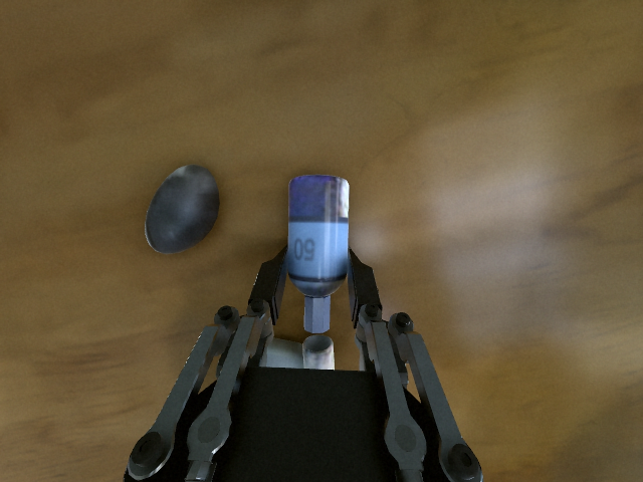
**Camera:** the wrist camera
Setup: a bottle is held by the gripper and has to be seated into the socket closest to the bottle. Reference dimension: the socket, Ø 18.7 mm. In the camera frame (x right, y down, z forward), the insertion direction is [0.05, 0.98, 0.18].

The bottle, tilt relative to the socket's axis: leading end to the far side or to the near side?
Near side

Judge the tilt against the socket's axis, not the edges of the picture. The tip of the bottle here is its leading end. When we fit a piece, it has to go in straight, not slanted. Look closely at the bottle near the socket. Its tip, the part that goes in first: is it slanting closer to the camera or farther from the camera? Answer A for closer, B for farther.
A

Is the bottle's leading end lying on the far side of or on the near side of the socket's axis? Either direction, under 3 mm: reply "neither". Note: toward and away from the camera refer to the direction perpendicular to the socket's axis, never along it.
Near side

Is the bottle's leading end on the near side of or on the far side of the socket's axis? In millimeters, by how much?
Near side, 9.6 mm

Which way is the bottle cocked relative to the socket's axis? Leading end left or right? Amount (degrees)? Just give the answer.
Left, 4°
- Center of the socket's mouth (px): [317, 342]
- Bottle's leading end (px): [316, 327]
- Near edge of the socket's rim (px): [318, 351]
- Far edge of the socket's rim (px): [317, 335]
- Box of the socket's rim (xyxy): [304, 334, 330, 351]
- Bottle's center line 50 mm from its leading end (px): [317, 252]
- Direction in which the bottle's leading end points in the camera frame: [-0.02, 1.00, 0.06]
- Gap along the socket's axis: 18.0 mm
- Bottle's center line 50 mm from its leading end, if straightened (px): [312, 254]
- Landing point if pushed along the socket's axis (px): [318, 351]
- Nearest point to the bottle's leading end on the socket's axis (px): [316, 319]
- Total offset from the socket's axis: 9.6 mm
